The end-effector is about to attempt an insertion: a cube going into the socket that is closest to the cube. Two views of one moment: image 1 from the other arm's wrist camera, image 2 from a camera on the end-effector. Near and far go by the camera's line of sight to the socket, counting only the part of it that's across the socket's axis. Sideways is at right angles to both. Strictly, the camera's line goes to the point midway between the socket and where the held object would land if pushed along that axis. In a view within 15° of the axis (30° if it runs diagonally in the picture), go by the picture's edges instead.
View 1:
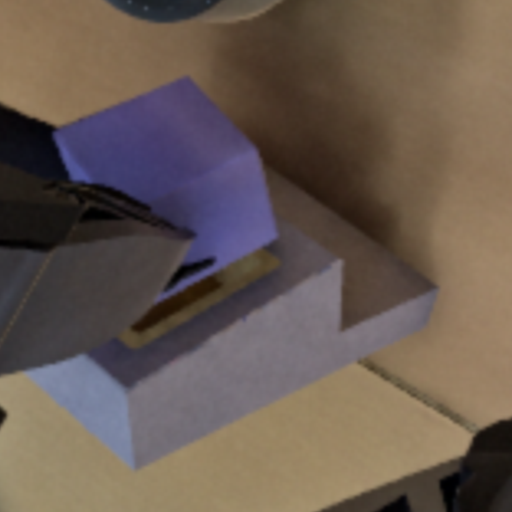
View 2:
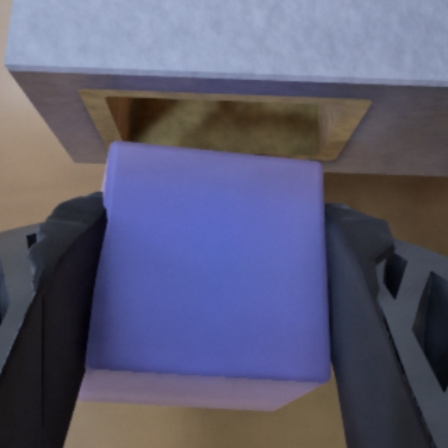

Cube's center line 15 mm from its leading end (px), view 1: x=170, y=185
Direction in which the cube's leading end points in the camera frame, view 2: [0.02, -0.84, 0.54]
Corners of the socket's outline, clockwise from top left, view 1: x=43, y=257, x=172, y=195, x=263, y=263, x=137, y=335
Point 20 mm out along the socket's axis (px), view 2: x=218, y=270

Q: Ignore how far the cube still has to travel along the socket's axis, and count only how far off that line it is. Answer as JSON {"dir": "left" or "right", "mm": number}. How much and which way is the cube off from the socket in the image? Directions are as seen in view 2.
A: {"dir": "left", "mm": 3}

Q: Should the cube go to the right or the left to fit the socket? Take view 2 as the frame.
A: It should go to the right.
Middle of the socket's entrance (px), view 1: x=156, y=260
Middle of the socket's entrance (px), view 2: x=223, y=129
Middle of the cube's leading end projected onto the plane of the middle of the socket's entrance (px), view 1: x=187, y=254
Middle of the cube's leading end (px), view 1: x=185, y=230
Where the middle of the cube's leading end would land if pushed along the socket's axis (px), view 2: x=204, y=137
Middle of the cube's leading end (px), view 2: x=202, y=185
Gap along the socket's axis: 7 mm

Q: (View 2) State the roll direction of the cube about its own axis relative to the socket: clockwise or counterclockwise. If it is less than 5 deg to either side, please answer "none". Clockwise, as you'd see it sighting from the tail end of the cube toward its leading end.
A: Clockwise

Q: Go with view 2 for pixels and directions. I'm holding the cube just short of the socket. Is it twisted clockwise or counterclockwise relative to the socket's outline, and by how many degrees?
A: Clockwise, 10.0 degrees.

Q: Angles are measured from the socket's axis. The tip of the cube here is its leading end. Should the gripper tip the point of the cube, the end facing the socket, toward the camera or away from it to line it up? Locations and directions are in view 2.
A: Toward the camera

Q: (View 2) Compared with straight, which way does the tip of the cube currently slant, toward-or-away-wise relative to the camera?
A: Away from the camera

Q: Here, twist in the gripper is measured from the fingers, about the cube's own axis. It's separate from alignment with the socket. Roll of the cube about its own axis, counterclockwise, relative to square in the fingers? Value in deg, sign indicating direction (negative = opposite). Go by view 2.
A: -10.0
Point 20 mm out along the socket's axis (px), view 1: x=150, y=191
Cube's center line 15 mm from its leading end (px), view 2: x=197, y=286

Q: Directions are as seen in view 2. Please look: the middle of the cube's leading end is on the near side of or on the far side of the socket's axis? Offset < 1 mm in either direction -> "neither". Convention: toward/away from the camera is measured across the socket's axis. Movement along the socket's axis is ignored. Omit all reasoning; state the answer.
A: Far side

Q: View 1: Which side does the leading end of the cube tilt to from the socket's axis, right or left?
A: Right

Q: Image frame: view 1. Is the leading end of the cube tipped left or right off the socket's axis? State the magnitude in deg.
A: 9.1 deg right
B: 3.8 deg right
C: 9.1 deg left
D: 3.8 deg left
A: A
